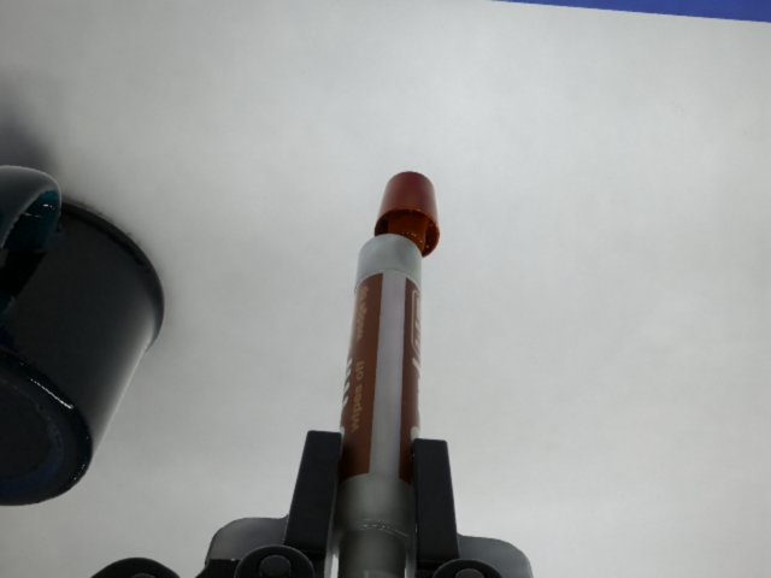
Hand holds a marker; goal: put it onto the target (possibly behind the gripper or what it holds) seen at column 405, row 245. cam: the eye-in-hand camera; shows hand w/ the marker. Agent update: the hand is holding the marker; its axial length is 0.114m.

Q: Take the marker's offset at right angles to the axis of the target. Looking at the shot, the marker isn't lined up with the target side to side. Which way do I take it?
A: Right

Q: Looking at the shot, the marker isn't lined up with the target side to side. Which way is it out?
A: Left

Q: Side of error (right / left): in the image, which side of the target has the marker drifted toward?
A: Left

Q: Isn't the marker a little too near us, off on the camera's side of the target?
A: No

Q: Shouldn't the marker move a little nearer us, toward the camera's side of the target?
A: Yes
